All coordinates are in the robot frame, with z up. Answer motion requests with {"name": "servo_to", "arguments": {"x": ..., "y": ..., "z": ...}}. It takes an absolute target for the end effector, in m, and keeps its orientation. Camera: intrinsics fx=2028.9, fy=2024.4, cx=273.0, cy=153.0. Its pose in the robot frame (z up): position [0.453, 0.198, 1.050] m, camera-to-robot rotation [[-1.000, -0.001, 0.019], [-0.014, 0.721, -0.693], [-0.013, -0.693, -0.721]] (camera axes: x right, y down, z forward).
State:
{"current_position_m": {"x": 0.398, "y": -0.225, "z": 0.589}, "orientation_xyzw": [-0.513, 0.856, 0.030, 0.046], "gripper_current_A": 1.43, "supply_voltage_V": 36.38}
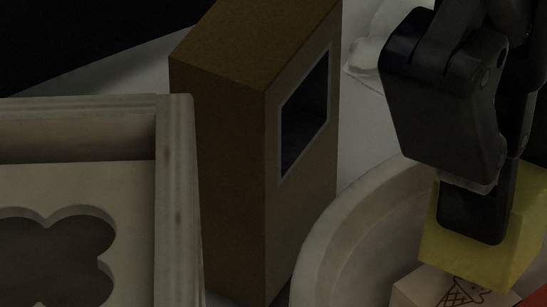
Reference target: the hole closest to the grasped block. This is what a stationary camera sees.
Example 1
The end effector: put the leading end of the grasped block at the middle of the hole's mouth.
{"name": "servo_to", "arguments": {"x": 0.441, "y": -0.264, "z": 0.588}}

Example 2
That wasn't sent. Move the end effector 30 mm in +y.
{"name": "servo_to", "arguments": {"x": 0.398, "y": -0.195, "z": 0.589}}
